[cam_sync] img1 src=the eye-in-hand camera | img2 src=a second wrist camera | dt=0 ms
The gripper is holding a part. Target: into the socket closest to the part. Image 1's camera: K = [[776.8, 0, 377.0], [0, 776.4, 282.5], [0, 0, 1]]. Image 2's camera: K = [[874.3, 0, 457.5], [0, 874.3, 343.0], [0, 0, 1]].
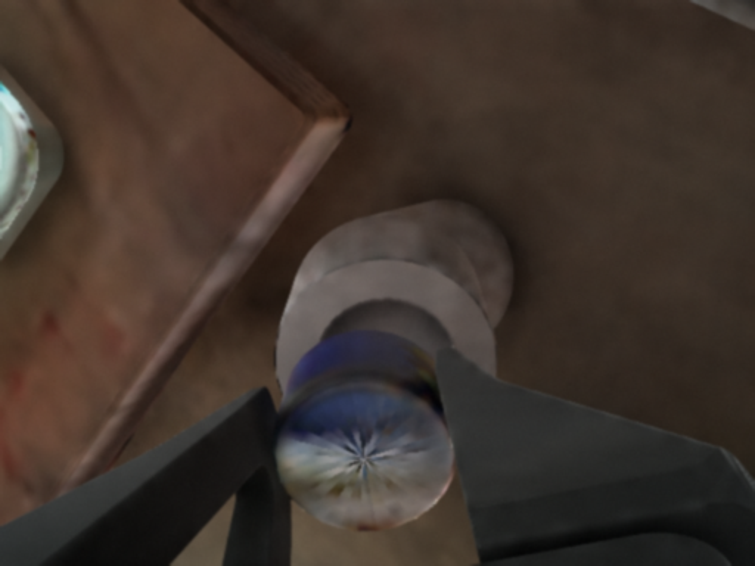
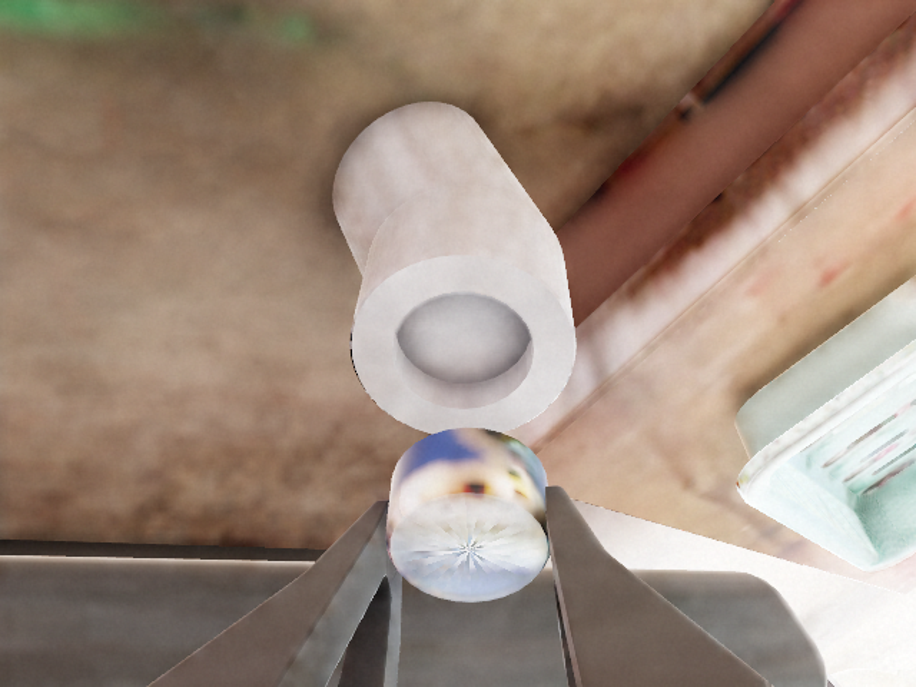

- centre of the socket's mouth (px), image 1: [385, 363]
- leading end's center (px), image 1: [367, 407]
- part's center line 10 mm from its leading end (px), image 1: [365, 437]
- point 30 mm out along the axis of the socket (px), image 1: [384, 436]
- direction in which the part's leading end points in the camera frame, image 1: [0.02, -0.35, 0.94]
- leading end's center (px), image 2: [469, 487]
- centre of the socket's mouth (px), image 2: [462, 353]
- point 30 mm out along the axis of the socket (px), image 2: [458, 443]
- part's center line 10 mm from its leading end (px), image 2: [468, 525]
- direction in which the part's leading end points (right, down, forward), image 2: [0.02, -0.56, 0.83]
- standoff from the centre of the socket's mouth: 3.33 cm
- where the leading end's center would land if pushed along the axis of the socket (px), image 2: [471, 383]
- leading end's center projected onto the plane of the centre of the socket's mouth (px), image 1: [371, 330]

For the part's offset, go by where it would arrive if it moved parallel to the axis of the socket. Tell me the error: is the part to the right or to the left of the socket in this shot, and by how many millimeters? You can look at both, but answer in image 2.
To the right, 2.3 millimeters

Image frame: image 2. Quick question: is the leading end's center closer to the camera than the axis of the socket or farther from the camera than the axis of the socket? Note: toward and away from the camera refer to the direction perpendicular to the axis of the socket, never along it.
farther

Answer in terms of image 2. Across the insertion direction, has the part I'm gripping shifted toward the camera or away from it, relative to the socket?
It has shifted away from the camera.
